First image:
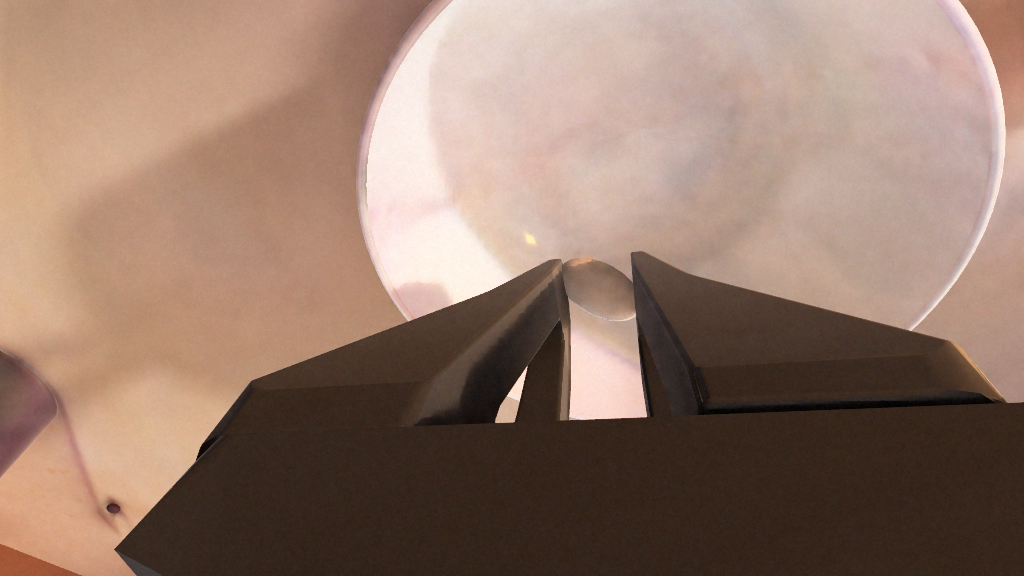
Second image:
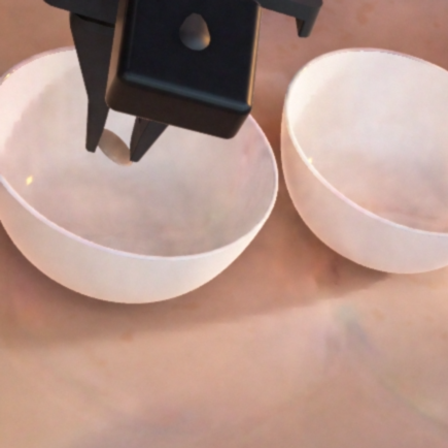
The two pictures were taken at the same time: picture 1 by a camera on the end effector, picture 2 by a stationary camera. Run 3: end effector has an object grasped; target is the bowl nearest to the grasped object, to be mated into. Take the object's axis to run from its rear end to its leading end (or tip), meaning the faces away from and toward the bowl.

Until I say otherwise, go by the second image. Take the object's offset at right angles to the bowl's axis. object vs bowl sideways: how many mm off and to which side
8.7 mm, left
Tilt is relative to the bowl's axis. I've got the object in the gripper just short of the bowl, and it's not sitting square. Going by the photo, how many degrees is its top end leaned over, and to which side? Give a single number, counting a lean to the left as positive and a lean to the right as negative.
-7°
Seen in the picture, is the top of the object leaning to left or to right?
right
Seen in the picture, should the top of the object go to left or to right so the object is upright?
left
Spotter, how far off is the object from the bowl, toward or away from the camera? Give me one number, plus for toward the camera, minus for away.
+8.3 mm
